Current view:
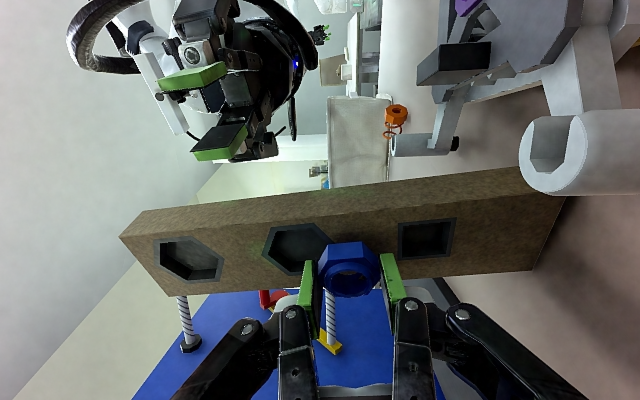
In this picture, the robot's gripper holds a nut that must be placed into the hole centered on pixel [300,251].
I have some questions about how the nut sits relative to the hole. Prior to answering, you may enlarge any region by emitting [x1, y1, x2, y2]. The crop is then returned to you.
[200, 100, 500, 400]
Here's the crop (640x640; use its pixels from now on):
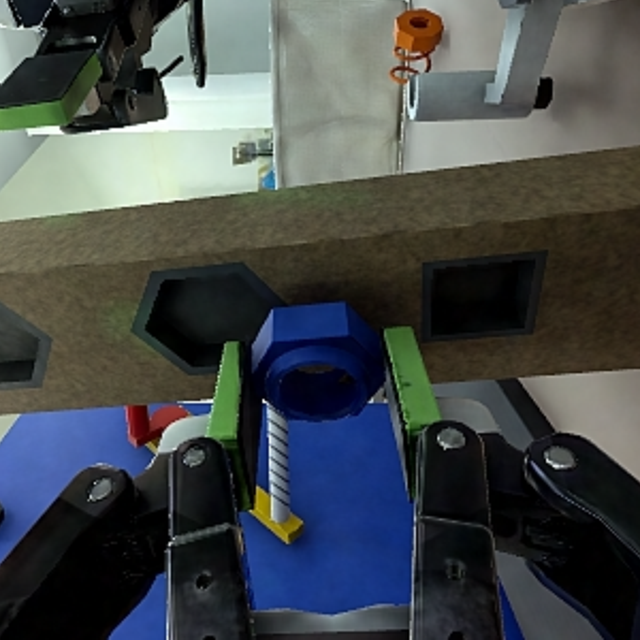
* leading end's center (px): (315, 346)
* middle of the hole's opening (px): (213, 323)
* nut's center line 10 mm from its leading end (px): (316, 374)
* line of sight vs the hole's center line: 47.3°
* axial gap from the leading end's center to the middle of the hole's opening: 10.8 mm
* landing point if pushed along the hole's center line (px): (313, 319)

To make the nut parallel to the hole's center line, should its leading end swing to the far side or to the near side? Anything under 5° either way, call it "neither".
neither

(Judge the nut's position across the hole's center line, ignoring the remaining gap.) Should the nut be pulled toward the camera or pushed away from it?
pushed

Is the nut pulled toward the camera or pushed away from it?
pulled
